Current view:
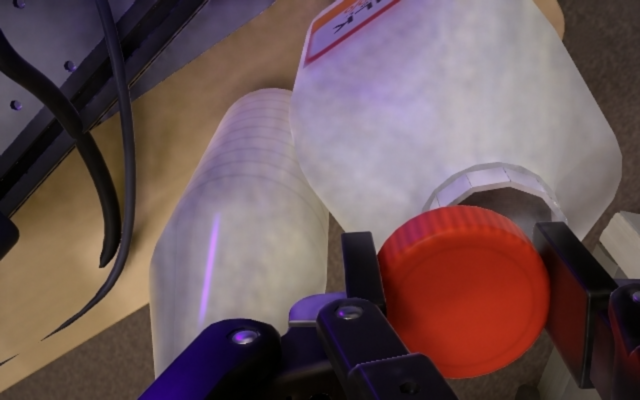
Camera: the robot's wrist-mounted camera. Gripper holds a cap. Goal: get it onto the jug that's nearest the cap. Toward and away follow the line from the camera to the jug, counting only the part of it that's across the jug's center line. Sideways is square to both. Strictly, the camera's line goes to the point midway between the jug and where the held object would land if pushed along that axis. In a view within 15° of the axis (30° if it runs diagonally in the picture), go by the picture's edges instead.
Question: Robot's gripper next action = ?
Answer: Move the cap 12.4 mm right and 1.7 mm to the near side. Then guide it straight on.
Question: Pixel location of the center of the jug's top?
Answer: (497, 247)
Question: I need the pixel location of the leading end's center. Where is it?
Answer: (453, 279)
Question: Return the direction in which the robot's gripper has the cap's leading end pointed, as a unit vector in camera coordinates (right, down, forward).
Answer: [0.00, -0.40, 0.92]
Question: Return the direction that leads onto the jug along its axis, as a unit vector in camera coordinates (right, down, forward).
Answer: [0.02, -0.40, 0.92]
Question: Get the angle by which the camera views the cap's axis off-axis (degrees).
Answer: 32
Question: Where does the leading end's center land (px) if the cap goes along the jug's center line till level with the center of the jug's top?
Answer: (450, 269)
